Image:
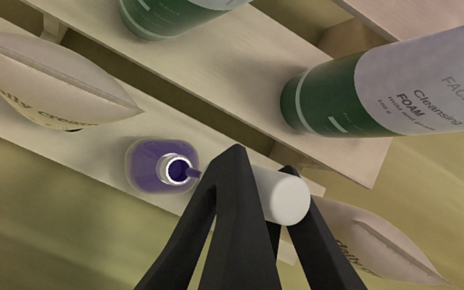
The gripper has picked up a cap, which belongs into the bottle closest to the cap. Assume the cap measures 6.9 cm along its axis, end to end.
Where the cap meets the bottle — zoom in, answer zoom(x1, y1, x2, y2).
zoom(140, 120, 240, 220)
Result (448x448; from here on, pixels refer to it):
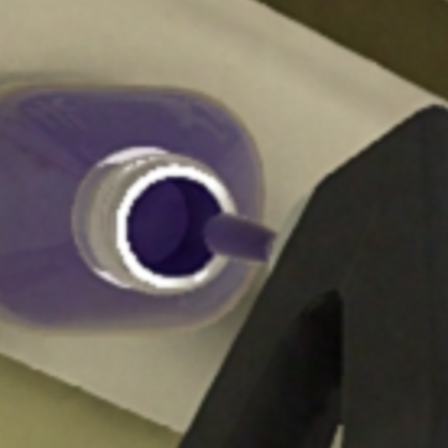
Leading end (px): [218, 232]
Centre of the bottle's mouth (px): [176, 227]
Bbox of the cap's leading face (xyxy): [198, 210, 238, 254]
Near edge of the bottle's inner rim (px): [129, 214]
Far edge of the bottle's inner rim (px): [222, 239]
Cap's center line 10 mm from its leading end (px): [266, 246]
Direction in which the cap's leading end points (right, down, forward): [-0.50, -0.07, 0.87]
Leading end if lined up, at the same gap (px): [187, 230]
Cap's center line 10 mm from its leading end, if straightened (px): [250, 241]
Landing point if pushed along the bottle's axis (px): [206, 229]
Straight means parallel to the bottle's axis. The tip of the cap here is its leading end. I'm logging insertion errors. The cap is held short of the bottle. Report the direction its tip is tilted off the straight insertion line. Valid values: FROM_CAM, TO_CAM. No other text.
TO_CAM
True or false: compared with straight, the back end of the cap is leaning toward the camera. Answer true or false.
false
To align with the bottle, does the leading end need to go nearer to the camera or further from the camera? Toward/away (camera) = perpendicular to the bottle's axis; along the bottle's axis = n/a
Nearer
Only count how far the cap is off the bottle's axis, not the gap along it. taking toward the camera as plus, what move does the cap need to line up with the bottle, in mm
+3 mm
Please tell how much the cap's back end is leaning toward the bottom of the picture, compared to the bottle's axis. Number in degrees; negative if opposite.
0
